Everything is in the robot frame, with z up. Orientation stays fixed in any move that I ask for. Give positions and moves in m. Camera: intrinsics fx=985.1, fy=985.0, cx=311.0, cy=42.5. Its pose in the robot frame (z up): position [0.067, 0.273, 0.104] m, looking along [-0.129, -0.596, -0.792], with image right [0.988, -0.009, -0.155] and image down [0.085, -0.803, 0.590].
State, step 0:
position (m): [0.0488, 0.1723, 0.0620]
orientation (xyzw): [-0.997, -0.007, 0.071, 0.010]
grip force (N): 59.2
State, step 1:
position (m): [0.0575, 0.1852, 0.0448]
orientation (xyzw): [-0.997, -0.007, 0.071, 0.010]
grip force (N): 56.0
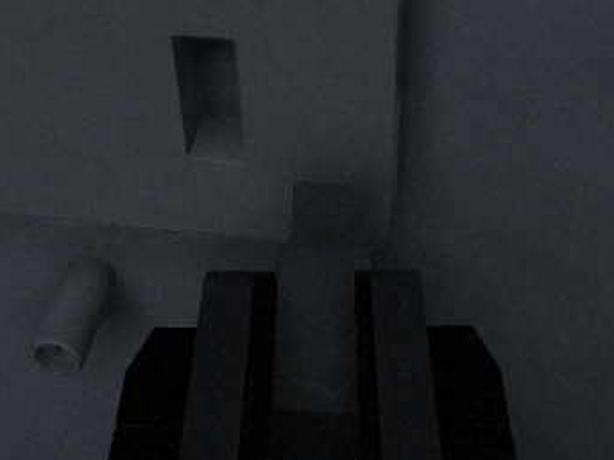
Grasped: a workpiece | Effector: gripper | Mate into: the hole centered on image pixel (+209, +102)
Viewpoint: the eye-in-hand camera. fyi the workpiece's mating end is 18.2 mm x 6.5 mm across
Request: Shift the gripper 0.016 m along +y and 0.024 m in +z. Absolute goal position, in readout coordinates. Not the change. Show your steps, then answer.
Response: Now at [0.0575, 0.1852, 0.0448]
Move by [0.0000, 0.0160, 0.0240]
x: 0.0575 + 0.0000 = 0.0575
y: 0.1852 + 0.0160 = 0.2012
z: 0.0448 + 0.0240 = 0.0688
Answer: [0.0575, 0.2012, 0.0688]
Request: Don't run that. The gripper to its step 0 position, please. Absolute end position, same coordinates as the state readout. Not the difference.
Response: [0.0488, 0.1723, 0.0620]
